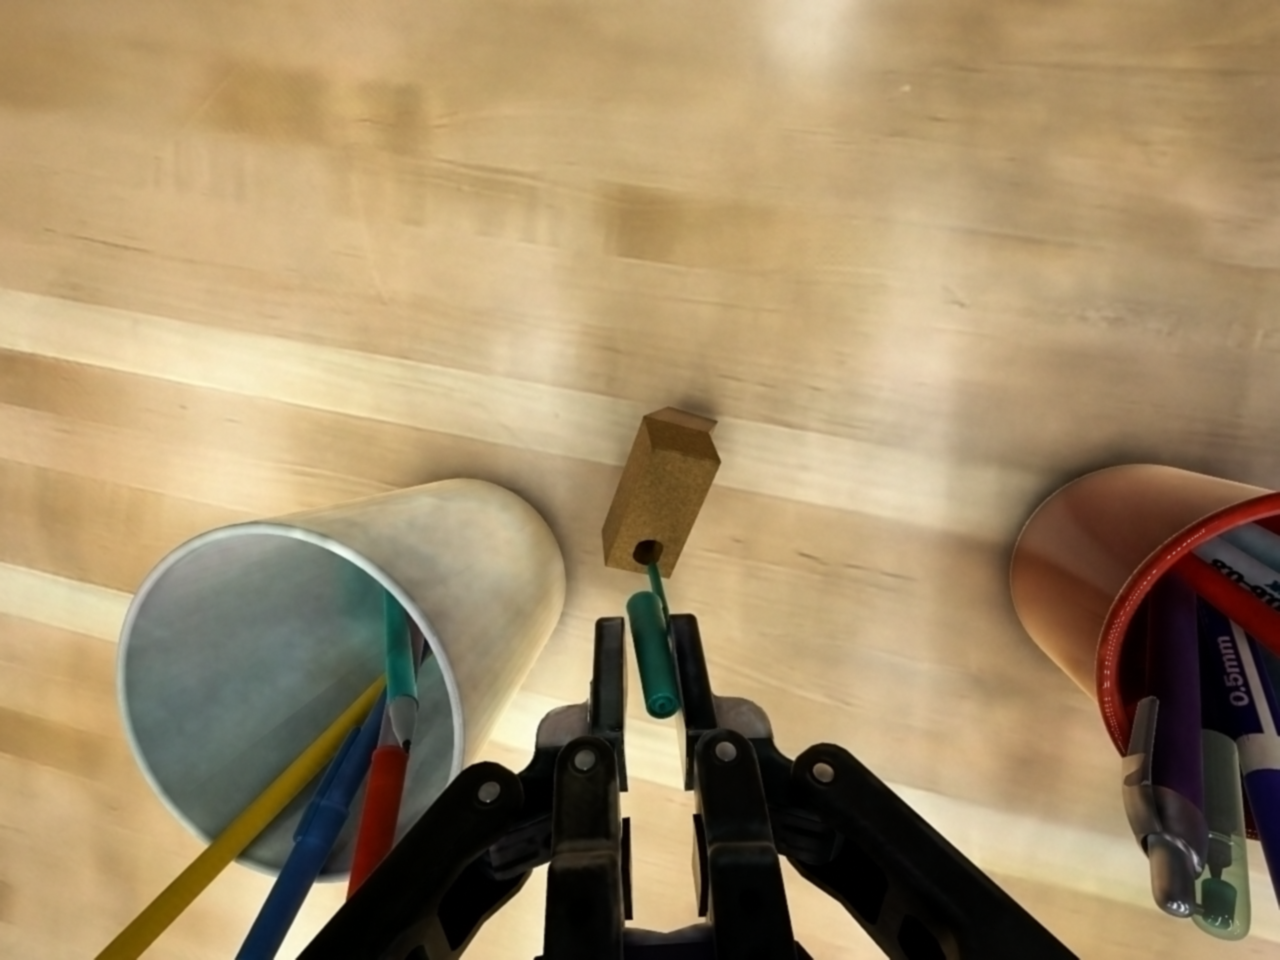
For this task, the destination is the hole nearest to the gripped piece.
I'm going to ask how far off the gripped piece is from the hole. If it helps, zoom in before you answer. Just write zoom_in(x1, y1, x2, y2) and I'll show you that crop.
zoom_in(580, 500, 720, 640)
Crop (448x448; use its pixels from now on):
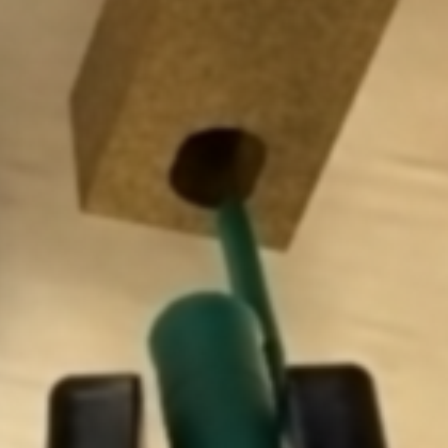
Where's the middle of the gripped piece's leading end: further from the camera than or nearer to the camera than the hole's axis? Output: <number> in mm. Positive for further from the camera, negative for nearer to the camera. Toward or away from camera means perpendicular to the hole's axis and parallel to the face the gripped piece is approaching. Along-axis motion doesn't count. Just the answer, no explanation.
3.8
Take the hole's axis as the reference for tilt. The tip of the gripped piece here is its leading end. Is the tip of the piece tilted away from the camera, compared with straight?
Yes
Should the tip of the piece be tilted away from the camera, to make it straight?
No
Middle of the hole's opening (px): (217, 168)
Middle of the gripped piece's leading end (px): (229, 210)
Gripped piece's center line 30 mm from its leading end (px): (268, 400)
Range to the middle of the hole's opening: 20.6 cm
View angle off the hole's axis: 38°
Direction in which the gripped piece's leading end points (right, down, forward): [-0.09, -0.41, 0.91]
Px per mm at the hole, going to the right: 10.4
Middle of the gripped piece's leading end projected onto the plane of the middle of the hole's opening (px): (226, 197)
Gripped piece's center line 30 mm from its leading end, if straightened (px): (272, 432)
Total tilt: 7°
